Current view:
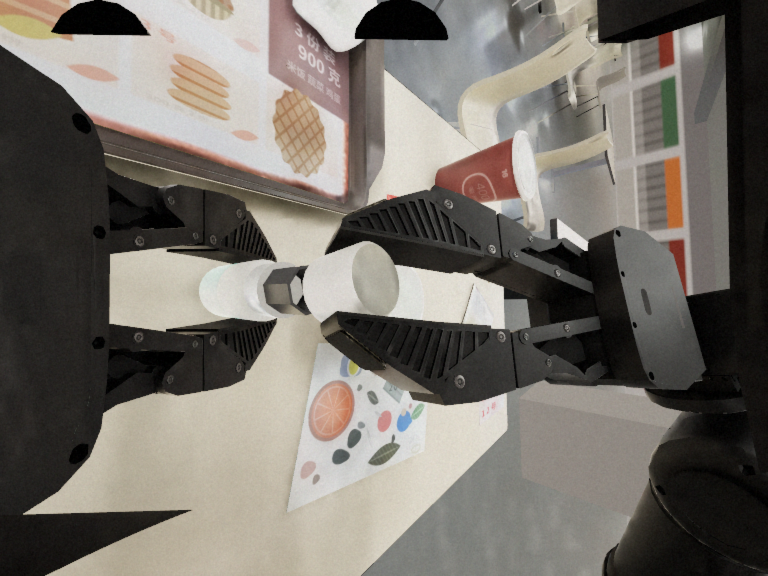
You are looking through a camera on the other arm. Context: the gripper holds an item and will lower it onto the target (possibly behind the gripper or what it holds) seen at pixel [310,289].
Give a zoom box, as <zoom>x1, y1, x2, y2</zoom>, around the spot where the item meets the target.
<zoom>240, 240, 390, 390</zoom>
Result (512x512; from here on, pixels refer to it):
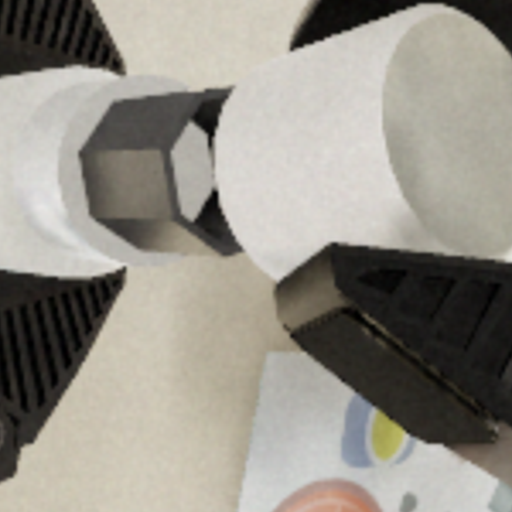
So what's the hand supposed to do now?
Tilt the item's tail end 9.0° toward the bottom of the picture and 3.3° toward the viewer, pivoting on its leading end. Shift the item 3 mm away from the viewer. Then push it straight on.
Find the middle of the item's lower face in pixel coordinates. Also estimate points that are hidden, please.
(315, 173)
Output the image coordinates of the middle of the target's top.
(240, 168)
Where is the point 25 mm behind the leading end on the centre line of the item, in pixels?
(465, 135)
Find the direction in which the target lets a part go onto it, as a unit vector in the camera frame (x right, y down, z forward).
[-0.75, 0.02, 0.66]
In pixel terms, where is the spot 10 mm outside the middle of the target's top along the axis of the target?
(283, 168)
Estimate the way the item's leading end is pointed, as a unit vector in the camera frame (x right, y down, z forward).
[-0.77, 0.17, 0.61]
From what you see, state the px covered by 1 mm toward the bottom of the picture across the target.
7.1
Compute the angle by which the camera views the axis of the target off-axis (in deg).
34.4°
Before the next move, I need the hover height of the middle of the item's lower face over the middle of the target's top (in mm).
20 mm
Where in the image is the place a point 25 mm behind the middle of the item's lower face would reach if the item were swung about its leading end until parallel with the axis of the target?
(459, 171)
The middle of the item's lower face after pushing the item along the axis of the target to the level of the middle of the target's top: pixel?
(223, 174)
